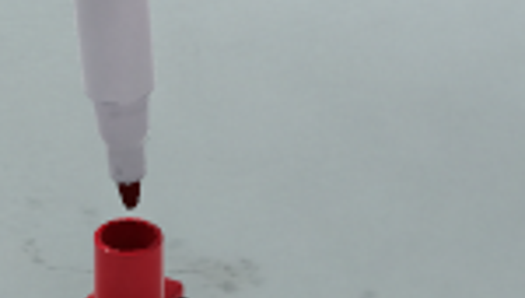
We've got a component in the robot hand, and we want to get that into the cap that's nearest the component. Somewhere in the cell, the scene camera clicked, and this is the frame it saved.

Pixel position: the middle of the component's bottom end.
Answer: x=131, y=206
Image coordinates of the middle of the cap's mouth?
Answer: x=128, y=235
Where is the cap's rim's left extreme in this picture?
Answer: x=99, y=236
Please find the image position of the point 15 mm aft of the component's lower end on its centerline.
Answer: x=121, y=108
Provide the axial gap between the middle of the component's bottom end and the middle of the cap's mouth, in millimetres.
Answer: 2.7
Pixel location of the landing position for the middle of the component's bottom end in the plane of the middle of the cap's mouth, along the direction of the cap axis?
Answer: x=131, y=223
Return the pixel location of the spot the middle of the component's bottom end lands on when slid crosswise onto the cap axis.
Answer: x=128, y=218
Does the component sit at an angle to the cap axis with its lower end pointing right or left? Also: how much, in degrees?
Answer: 4° right
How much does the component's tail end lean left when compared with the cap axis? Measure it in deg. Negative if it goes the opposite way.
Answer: 4
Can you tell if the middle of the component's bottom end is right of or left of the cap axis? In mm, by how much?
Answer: 0.4 mm right
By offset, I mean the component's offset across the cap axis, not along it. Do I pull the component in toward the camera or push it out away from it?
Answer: Pull it in toward the camera, 2.9 mm.
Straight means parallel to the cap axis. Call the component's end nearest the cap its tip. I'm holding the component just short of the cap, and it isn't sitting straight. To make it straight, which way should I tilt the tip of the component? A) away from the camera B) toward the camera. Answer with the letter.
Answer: B
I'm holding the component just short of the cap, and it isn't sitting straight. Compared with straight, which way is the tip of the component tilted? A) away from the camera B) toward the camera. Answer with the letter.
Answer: A
